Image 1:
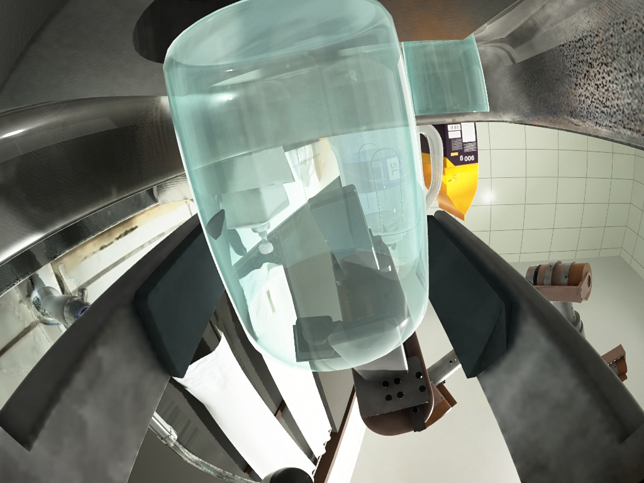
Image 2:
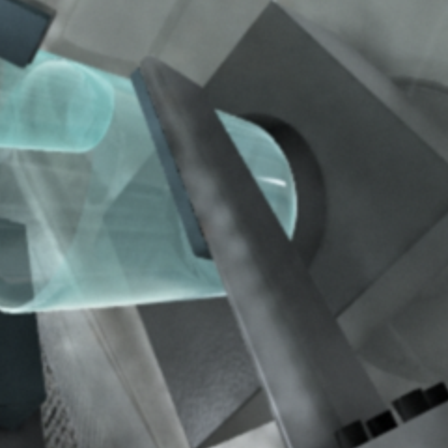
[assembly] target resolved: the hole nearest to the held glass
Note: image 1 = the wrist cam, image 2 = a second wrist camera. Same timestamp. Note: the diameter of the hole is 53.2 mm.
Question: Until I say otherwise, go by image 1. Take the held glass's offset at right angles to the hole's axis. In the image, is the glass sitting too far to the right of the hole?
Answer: Yes

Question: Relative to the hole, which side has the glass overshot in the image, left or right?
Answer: Right

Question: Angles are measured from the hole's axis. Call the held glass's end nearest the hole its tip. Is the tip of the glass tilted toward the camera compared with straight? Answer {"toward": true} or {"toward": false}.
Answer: {"toward": true}
